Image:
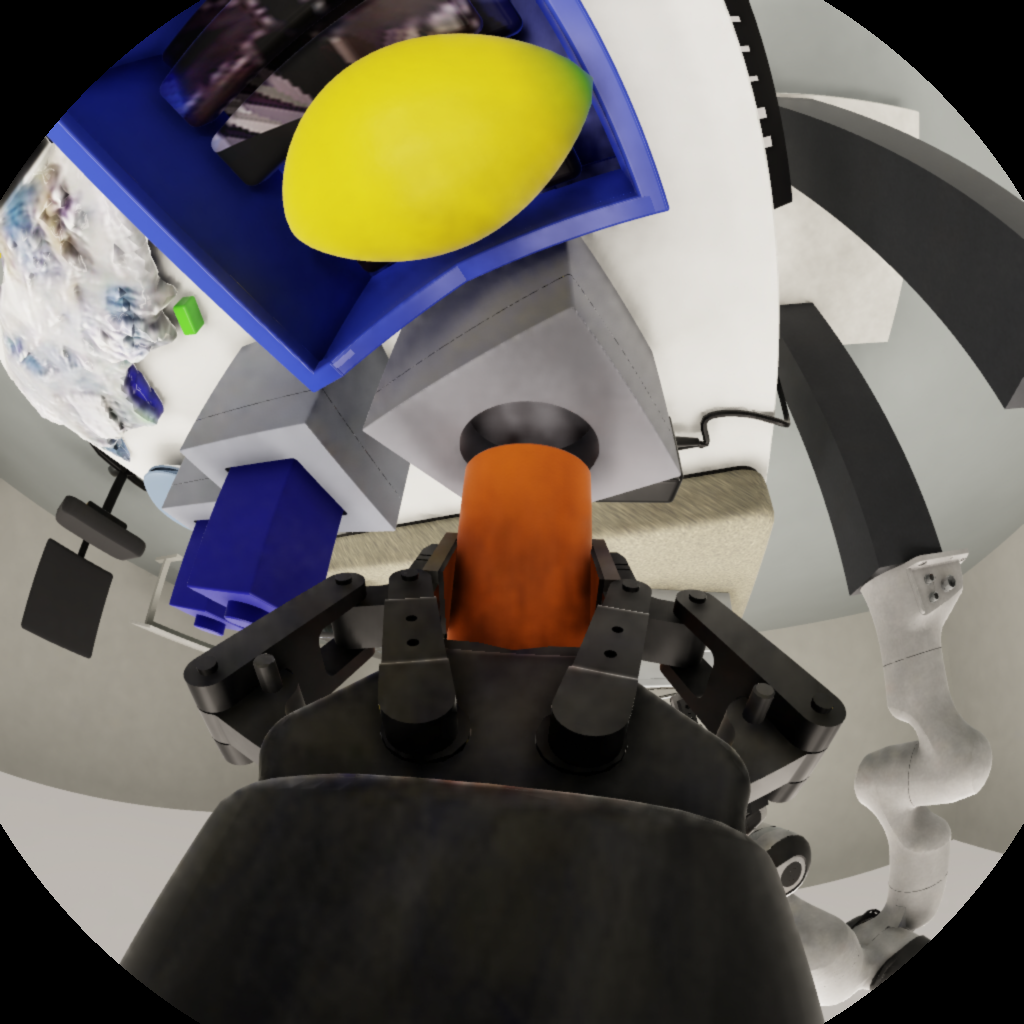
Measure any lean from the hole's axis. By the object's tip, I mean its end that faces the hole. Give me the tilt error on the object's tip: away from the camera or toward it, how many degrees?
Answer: Toward the camera, 7°
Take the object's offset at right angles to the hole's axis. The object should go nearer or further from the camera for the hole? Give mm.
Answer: Nearer, 8.4 mm.
